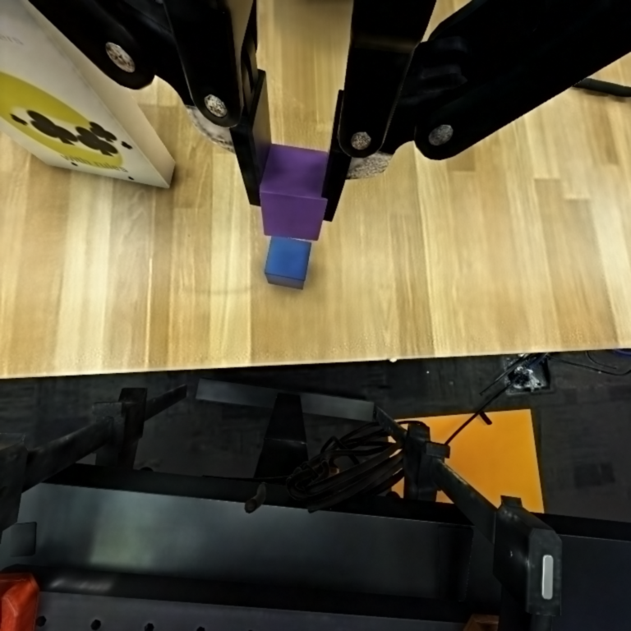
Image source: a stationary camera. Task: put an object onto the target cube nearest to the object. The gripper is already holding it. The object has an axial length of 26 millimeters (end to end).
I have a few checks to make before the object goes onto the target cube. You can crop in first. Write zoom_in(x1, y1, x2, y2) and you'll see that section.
zoom_in(200, 150, 370, 320)
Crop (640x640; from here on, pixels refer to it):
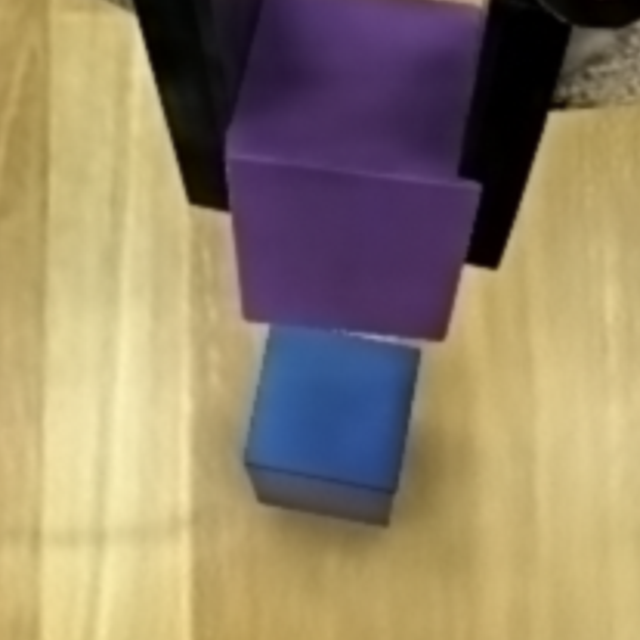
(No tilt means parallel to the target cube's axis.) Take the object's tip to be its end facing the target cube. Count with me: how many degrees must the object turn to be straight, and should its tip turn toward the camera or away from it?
12 degrees, away from the camera.
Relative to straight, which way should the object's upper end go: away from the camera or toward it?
Its upper end should go toward the camera.
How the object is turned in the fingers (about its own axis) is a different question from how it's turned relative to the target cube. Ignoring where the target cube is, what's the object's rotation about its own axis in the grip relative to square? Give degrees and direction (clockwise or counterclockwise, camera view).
6° counterclockwise
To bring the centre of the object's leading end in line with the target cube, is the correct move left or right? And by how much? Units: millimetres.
left, 2.5 mm
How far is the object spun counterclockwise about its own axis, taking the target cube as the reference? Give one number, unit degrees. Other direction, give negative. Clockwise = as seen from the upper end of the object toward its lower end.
7
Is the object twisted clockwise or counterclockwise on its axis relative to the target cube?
counterclockwise
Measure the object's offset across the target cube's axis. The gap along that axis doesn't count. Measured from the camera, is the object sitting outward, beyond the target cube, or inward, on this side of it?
Outward
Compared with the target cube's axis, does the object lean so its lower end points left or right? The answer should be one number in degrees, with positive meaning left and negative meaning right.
2
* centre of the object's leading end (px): [350, 251]
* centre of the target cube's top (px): [333, 404]
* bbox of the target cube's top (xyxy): [240, 315, 423, 494]
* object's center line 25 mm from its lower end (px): [361, 78]
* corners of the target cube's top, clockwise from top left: [270, 315], [423, 347], [397, 494], [240, 464]
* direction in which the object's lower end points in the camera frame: [-0.14, 0.32, 0.94]
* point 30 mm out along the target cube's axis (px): [331, 320]
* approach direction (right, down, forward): [-0.10, 0.12, 0.99]
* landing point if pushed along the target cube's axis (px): [348, 356]
